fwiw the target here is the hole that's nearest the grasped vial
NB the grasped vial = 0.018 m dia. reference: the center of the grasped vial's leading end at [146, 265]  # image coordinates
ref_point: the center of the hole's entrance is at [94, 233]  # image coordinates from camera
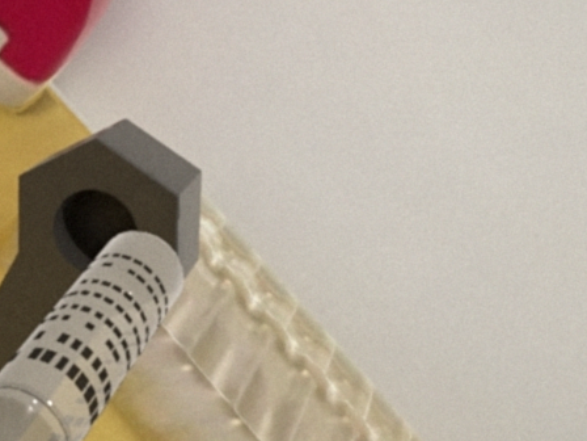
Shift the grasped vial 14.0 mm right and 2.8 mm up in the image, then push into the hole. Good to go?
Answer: No. That move goes the wrong way. Swing the grasped vial's rear end 7° right and 13° up in the image, pivoting on its leading end. Shift the grasped vial 14.0 mm left and 2.8 mm up in the image. Then slide it straight in.

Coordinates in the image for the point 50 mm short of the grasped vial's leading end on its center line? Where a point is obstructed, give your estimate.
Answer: [29, 422]

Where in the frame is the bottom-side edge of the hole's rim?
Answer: [94, 276]

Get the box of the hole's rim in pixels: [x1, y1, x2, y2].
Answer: [52, 189, 137, 275]

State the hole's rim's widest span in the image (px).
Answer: 91 px

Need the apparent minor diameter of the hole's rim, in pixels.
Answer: 80 px

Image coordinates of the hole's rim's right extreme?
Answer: [138, 238]

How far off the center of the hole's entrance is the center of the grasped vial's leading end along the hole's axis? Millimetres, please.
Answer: 7.9 mm

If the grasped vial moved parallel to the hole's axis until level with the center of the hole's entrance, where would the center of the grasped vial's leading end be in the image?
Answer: [156, 253]

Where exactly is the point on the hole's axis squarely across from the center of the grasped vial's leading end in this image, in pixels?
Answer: [82, 244]

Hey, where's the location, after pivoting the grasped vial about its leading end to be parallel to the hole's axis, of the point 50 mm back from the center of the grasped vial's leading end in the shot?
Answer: [59, 370]
